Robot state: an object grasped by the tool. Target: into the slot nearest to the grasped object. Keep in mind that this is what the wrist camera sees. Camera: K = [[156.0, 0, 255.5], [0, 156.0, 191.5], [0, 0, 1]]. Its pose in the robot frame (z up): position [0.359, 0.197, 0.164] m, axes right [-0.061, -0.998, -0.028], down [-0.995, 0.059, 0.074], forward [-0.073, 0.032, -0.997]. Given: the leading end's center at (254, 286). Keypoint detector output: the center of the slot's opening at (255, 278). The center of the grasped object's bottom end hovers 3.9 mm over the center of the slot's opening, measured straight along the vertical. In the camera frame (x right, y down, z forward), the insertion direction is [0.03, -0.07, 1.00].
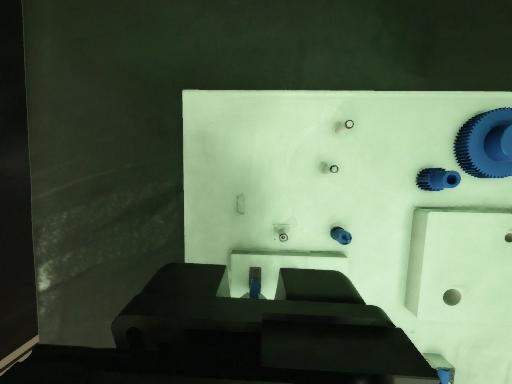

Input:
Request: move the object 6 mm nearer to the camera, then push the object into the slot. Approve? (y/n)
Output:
No. Turn the object 9.2 deg anticlockwise, as seen from its back end. Then make that move, and guide it straight in.
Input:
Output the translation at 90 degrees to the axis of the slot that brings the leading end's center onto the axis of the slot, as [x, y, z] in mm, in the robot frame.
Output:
[5.4, -1.0, 0.0]
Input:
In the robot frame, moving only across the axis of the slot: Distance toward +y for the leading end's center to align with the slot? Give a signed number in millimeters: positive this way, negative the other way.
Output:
-1
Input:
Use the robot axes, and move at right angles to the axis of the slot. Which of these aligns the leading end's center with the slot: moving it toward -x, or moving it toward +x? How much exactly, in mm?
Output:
+x, 5 mm
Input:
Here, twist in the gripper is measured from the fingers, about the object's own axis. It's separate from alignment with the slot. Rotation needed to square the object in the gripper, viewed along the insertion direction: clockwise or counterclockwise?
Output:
Counterclockwise
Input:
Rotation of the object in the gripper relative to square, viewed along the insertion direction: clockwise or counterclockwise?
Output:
Clockwise
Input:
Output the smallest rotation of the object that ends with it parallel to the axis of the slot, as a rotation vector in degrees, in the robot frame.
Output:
[0, 1, 0]
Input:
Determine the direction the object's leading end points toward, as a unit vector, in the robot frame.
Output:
[0.02, 0.01, -1.00]
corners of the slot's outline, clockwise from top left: (251, 268), (258, 269), (258, 287), (251, 287)
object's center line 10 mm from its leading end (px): (253, 293)
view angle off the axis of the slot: 33.3 deg
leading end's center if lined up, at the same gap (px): (254, 280)
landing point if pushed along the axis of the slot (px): (254, 283)
